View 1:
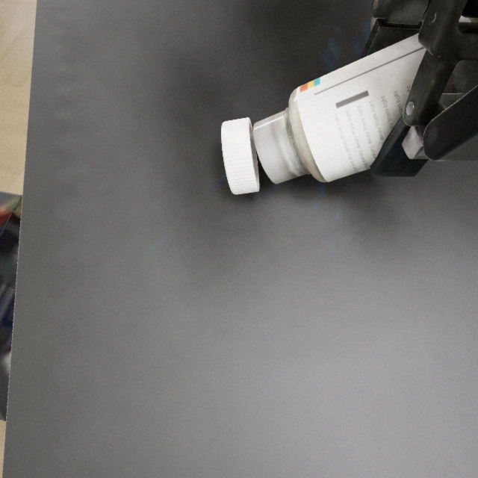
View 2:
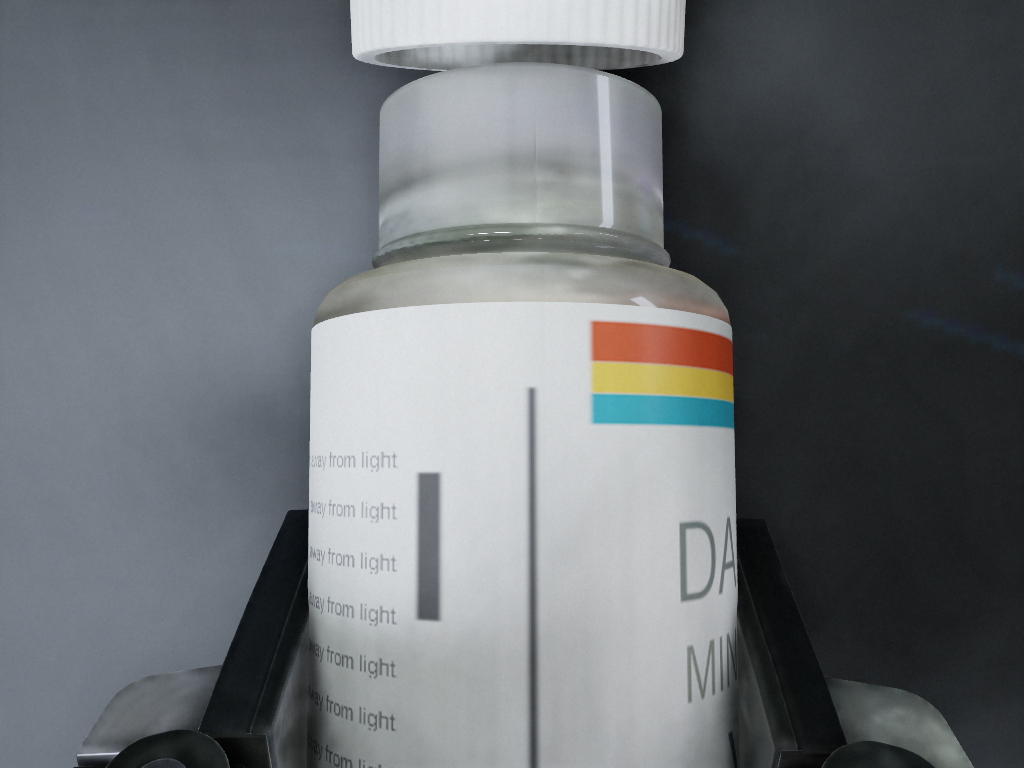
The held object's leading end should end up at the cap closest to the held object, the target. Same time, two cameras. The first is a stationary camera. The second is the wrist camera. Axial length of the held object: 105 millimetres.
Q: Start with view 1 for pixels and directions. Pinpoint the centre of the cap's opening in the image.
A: [254, 155]
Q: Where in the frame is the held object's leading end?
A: [267, 153]
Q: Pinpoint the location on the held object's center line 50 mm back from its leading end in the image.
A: [359, 117]
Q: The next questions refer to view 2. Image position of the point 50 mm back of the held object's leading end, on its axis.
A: [522, 526]
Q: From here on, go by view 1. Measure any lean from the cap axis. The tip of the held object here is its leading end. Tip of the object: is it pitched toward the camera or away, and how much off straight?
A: Away, 15°
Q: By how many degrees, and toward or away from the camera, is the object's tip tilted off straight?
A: 15 degrees, away from the camera.
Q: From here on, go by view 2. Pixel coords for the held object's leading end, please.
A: [520, 121]
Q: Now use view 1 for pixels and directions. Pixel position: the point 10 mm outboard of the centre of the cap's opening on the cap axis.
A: [272, 152]
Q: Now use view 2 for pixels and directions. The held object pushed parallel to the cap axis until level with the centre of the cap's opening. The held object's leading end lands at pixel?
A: [520, 60]
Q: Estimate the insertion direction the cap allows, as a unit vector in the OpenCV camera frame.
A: [0.00, -0.97, -0.25]
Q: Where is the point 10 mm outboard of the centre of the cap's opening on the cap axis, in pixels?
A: [517, 144]
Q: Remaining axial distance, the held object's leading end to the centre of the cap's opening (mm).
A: 7.3 mm
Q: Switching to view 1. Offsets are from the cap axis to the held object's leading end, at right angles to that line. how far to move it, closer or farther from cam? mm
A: closer, 0.8 mm
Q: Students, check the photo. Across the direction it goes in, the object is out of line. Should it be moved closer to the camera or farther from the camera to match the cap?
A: Closer
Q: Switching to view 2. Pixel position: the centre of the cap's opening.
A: [517, 59]
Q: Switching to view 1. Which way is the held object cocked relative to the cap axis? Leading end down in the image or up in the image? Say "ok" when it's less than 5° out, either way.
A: down
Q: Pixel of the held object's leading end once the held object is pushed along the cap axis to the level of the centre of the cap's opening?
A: [254, 155]
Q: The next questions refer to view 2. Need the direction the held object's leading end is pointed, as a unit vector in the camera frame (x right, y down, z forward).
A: [0.00, -1.00, 0.08]
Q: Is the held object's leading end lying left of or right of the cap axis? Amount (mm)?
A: right, 0.4 mm
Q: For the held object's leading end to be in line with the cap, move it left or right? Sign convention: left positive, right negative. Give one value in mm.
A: 0.4
